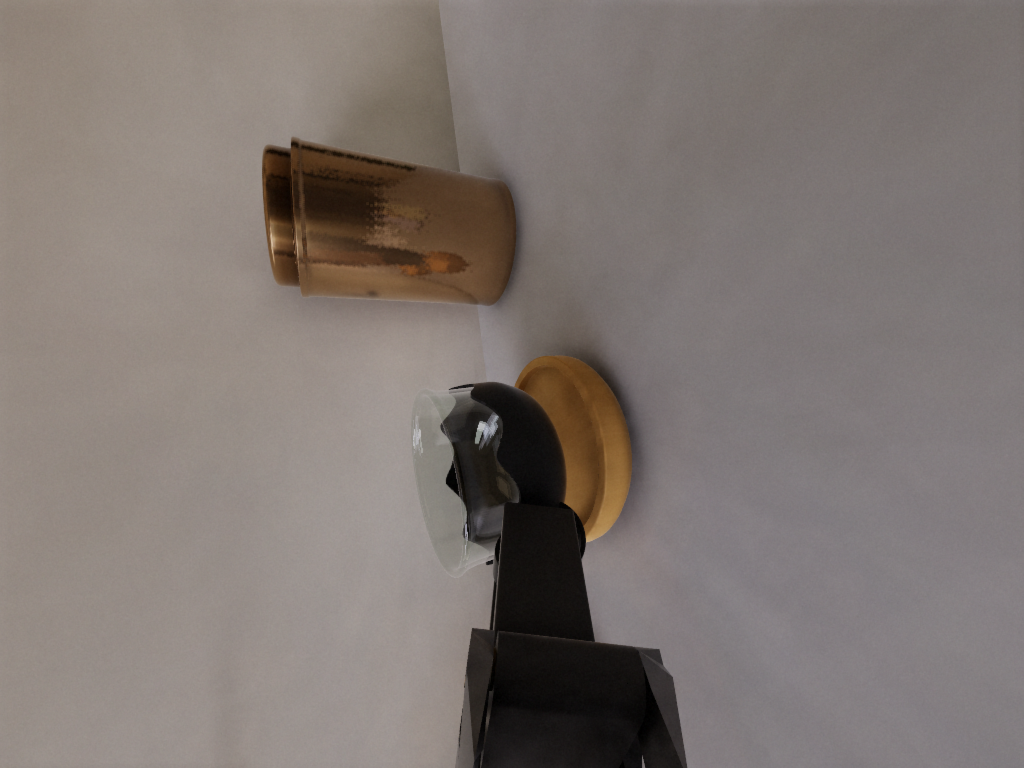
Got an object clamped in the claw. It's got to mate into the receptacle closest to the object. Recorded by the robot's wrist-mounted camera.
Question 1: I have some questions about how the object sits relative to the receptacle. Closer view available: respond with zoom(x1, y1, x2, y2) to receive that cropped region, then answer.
zoom(410, 340, 720, 650)
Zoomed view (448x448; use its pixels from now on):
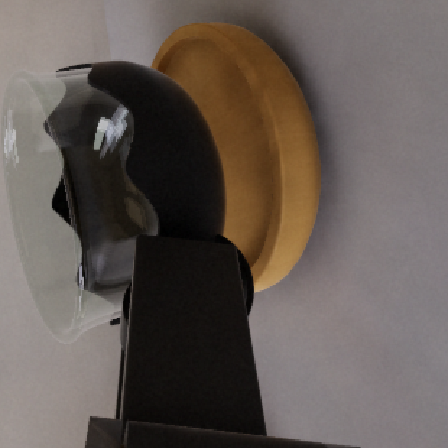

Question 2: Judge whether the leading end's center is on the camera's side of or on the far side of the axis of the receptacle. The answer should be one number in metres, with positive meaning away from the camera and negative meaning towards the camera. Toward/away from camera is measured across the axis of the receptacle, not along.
-0.009

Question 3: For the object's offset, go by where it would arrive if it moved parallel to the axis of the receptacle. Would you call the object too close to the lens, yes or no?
Yes

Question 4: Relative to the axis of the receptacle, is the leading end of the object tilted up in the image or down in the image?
up

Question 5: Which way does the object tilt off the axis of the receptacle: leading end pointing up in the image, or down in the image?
up

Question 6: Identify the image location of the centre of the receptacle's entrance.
[196, 156]

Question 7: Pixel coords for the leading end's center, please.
[179, 169]

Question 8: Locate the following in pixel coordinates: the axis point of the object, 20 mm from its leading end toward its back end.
[122, 182]

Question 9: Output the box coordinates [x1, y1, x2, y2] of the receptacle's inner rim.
[145, 37, 271, 283]

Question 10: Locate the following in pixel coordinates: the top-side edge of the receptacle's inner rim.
[179, 40]

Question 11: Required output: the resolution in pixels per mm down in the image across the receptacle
2.9

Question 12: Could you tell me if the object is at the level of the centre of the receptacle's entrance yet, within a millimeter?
no

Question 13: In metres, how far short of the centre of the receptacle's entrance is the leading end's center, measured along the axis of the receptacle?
0.012 m

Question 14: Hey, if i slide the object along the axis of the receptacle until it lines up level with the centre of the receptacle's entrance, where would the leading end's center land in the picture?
[211, 164]
